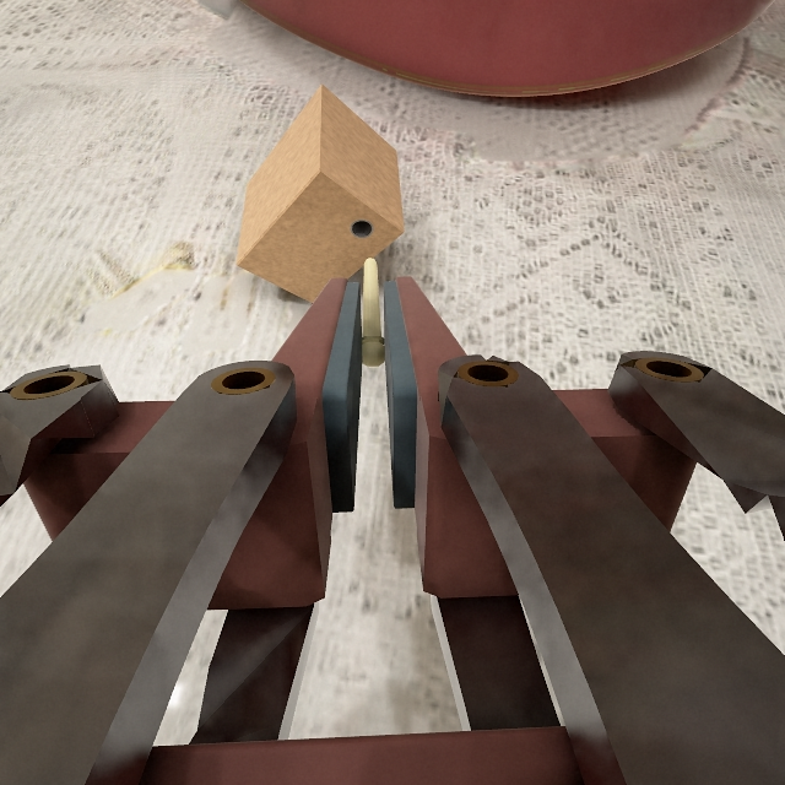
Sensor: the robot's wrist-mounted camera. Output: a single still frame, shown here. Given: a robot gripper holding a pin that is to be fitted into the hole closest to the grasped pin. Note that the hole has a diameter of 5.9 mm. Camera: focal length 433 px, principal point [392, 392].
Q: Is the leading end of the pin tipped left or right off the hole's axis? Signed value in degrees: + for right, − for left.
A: 1.0

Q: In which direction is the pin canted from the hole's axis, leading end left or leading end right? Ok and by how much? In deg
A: 1.0° right

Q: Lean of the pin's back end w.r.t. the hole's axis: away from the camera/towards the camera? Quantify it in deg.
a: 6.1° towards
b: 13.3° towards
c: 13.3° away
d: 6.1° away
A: c

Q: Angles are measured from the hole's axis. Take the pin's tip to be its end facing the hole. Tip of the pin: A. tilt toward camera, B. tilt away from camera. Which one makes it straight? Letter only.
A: B

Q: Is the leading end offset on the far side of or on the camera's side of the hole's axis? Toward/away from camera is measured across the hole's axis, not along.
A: Camera's side

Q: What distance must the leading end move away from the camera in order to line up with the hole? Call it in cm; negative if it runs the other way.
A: 0.3

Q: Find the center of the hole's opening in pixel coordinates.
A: [361, 229]

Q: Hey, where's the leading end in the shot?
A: [370, 260]

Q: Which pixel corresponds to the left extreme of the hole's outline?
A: [351, 229]

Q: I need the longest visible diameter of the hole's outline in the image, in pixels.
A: 20

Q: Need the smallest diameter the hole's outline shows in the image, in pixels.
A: 16

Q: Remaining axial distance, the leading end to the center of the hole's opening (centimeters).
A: 1.6 cm

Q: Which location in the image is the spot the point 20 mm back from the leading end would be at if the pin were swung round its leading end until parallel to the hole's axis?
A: [373, 320]

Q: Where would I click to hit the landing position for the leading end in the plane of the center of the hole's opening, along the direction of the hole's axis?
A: [368, 219]

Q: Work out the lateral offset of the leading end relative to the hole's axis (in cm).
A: 0.4
